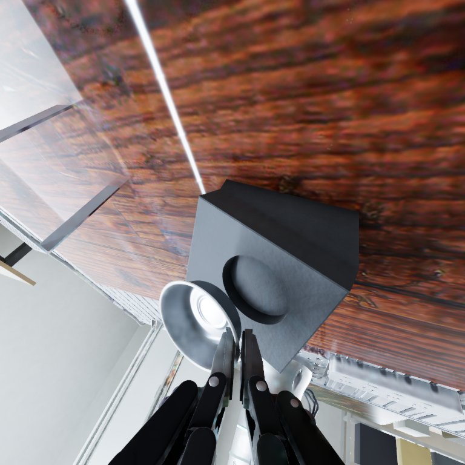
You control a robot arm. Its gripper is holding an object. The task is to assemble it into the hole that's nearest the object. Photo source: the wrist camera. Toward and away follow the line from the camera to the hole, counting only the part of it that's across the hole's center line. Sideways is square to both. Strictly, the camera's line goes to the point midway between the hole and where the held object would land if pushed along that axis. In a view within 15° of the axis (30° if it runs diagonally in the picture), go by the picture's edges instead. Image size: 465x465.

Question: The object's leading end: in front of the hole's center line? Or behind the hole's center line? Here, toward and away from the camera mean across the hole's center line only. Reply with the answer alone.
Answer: Behind
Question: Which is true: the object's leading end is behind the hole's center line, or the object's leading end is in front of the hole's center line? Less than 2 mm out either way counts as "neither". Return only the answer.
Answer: Behind
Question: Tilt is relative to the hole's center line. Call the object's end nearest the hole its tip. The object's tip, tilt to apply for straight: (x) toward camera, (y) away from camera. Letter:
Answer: x
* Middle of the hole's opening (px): (252, 290)
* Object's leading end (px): (212, 311)
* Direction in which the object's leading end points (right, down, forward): [0.54, -0.28, 0.79]
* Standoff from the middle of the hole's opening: 35 mm
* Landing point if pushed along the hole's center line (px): (238, 288)
